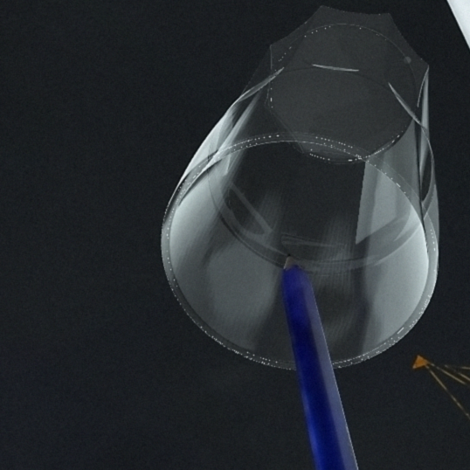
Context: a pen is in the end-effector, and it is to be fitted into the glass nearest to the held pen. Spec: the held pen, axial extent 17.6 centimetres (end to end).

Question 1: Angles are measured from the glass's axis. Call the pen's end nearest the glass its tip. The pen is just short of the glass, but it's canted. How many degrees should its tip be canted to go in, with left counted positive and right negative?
-11°
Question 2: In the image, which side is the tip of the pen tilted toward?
Left
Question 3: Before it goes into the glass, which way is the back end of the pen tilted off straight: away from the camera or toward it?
The back end is tilted 12° toward the camera.
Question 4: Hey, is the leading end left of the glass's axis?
yes
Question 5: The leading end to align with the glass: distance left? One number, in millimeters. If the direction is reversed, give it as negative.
-2
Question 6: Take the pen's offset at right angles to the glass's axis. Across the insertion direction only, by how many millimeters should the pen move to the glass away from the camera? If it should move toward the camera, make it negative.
+5 mm
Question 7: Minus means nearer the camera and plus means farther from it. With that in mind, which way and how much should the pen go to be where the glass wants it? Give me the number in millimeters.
+5 mm
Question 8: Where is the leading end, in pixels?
[288, 254]
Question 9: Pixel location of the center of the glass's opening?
[295, 261]
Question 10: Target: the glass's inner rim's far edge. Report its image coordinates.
[266, 360]
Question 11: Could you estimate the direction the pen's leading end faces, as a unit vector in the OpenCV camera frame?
[0.01, -0.50, 0.87]
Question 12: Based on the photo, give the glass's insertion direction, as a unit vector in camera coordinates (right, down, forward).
[0.24, -0.62, 0.75]
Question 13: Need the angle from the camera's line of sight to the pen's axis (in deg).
23
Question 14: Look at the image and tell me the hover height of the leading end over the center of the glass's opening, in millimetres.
4
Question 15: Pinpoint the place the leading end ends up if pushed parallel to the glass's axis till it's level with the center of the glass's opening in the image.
[291, 246]
